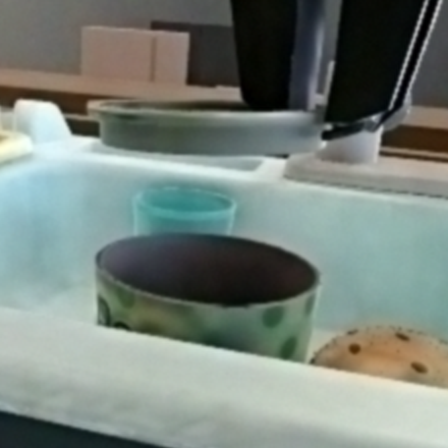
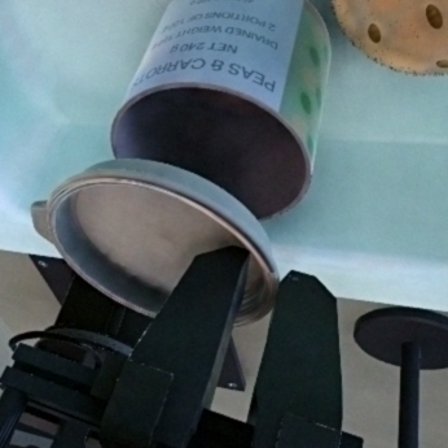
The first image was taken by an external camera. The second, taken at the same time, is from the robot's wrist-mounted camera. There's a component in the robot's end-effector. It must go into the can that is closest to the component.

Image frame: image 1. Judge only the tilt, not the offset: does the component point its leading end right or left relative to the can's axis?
right
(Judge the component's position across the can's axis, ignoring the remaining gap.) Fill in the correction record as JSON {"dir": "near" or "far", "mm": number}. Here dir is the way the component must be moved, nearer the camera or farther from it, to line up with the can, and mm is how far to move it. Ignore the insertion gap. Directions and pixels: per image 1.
{"dir": "near", "mm": 4.9}
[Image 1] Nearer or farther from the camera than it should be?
farther
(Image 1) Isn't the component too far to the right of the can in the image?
No
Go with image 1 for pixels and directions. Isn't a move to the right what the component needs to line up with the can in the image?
Yes
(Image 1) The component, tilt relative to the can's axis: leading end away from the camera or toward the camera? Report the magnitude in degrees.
3° toward
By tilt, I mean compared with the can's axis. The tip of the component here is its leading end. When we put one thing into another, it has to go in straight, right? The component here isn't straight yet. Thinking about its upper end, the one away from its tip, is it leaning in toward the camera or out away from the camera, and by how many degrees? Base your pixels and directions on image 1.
Out away from the camera, 3 degrees.
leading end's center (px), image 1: (211, 143)
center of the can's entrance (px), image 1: (207, 264)
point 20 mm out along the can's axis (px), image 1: (215, 191)
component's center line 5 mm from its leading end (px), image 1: (212, 122)
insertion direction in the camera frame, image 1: [-0.06, 0.88, 0.48]
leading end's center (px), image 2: (166, 235)
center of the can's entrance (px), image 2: (206, 162)
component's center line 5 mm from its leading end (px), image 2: (160, 249)
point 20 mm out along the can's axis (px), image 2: (190, 213)
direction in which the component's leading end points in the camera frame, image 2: [0.36, -0.72, 0.59]
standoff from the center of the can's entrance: 31.4 mm
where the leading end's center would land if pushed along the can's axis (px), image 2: (194, 151)
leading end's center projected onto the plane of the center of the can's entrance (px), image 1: (200, 257)
